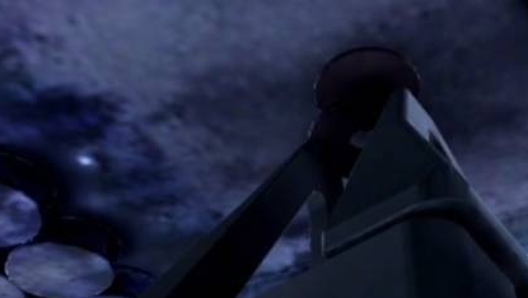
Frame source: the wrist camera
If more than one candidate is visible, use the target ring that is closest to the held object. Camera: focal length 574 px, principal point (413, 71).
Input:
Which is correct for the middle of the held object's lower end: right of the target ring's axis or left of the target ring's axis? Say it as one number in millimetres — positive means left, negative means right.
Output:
2.2
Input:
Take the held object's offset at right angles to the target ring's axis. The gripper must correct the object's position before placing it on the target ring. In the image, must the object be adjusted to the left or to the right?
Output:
To the right
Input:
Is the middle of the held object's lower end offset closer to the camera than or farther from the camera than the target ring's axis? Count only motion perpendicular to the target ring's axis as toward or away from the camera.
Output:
farther
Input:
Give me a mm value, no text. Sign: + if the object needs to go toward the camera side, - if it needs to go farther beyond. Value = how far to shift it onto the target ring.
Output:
4.9
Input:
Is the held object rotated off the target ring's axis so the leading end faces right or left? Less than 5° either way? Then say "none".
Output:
none
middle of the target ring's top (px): (368, 94)
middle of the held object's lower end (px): (364, 136)
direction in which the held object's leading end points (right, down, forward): [-0.13, -0.61, 0.78]
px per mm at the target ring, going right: 3.6
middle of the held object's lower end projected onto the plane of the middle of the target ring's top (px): (362, 108)
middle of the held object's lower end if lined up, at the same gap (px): (371, 121)
